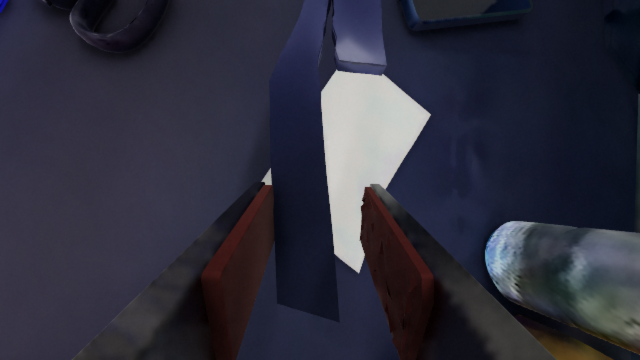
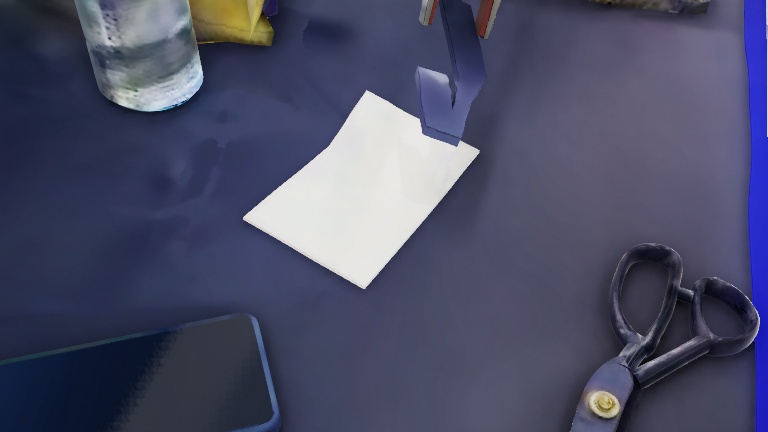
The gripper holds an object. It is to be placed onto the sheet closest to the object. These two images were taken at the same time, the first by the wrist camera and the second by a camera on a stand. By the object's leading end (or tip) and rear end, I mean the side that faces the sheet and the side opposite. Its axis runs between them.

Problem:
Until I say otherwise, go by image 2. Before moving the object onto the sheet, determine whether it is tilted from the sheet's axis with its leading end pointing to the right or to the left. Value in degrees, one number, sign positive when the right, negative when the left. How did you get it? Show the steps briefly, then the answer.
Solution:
Leading end at (452, 68)
10 mm back along its center line: (457, 56)
If it were straight, that would be at (453, 55)
The difference has a component of 3.6 px to the right
At about 1.62 px/mm, that's 3.6 / 1.62 = 2.2 mm
Its rear end leans asin(2.2 / 10) = 13° that way, so its leading end points to the left
Answer: -13
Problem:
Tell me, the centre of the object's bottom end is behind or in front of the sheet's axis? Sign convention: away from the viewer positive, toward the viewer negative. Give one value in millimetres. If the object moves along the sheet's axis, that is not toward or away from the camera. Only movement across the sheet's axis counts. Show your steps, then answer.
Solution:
Image 2: leading end at (452, 68), sheet at (367, 177)
Image 1: leading end at (321, 111), sheet at (354, 153)
Let g be the gap along the axis, d the offset away from image 2's camera, and s the offset to the right in image 2
s ≈ 49.8 mm
In image 2 it looks 69.9 mm out along the axis: 0.73 g + 0.68 d - 0.04 s = 69.9
In image 1 it looks -2.8 mm out along the axis: 0.43 g - 0.52 d - 0.74 s = -2.8
Solving: g = 90.1 mm, d = 9.0 mm
Answer: 9.0
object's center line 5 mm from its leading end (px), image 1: (321, 106)
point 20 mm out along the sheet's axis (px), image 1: (363, 148)
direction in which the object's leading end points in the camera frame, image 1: [0.00, 0.11, 0.99]
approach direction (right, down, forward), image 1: [-0.22, 0.10, 0.97]
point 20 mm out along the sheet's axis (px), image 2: (367, 155)
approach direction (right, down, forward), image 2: [-0.05, 0.70, 0.71]
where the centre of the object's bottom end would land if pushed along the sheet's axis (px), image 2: (438, 174)
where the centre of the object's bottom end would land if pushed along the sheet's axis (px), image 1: (296, 157)
